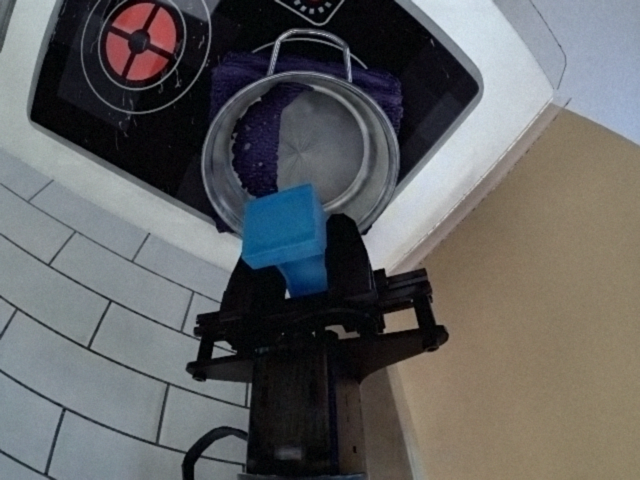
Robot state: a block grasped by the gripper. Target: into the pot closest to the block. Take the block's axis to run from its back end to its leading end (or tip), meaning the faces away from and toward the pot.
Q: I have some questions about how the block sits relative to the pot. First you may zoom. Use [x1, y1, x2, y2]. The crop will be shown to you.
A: [110, 0, 490, 380]
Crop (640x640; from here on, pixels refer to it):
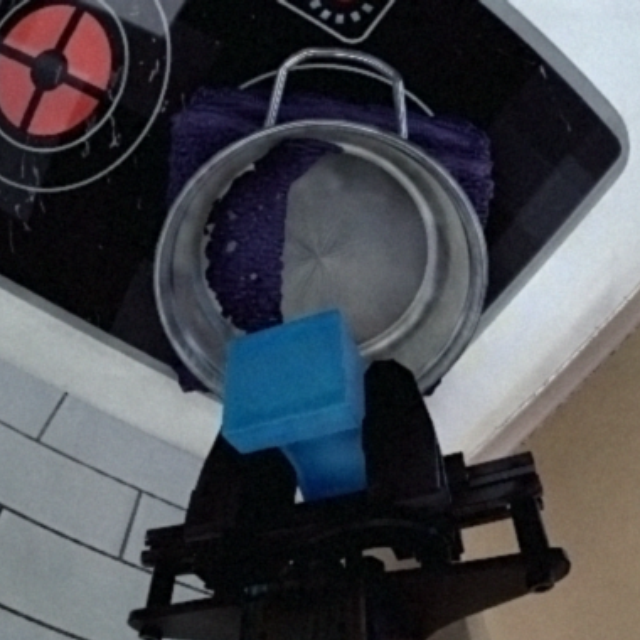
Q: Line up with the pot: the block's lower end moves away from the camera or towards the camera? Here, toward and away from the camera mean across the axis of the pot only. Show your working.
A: Leading end at (324, 392), pot at (322, 292)
Gap along the axis ≈ 15.2 mm
Pushed straight in, it lands at (322, 364)
Its miss has a component of 71.8 px away from the camera
Scale that way ≈ 2.97 px/mm
Offset = 71.8 / 2.97 = 24.2 mm
Final answer: Towards
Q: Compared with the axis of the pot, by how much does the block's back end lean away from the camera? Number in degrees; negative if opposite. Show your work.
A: If it were straight, the block would be seen about 35° from end-on
It's seen about 54° from end-on
Its back end leans 54 - 35 = 19° away from the camera, so its leading end points towards the camera
Final answer: 19
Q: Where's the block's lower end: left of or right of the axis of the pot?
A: Left
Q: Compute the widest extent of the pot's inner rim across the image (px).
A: 323 px
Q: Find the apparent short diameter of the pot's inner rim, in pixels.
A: 294 px
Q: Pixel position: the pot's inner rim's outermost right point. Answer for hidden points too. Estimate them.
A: (482, 286)
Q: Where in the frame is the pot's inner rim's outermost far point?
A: (330, 423)
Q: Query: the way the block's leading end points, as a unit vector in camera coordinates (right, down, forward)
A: [-0.09, -0.82, 0.56]
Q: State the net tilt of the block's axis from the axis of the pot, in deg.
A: 19 deg
